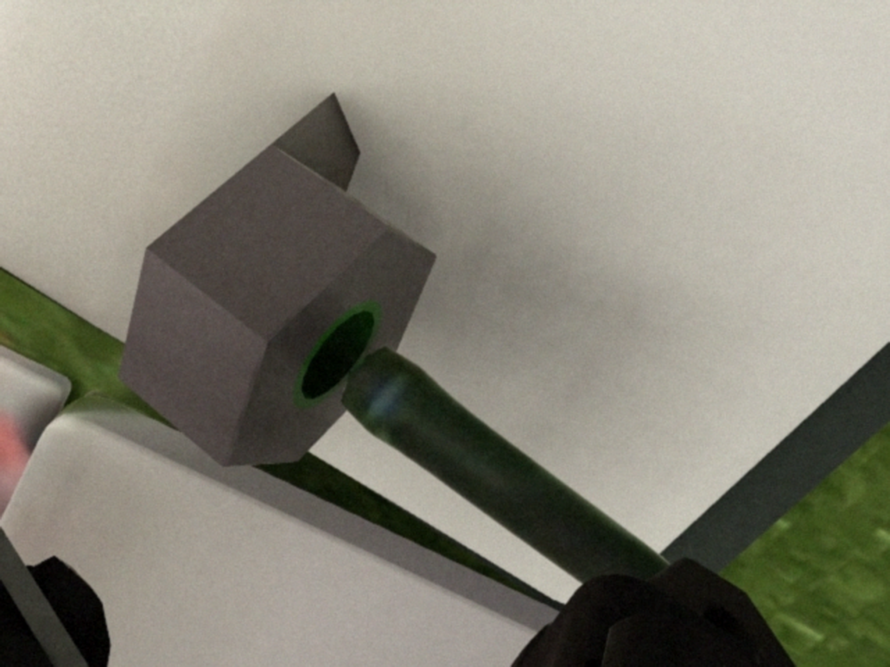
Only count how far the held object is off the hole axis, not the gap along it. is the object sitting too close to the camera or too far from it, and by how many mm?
too far from the camera, 7.9 mm
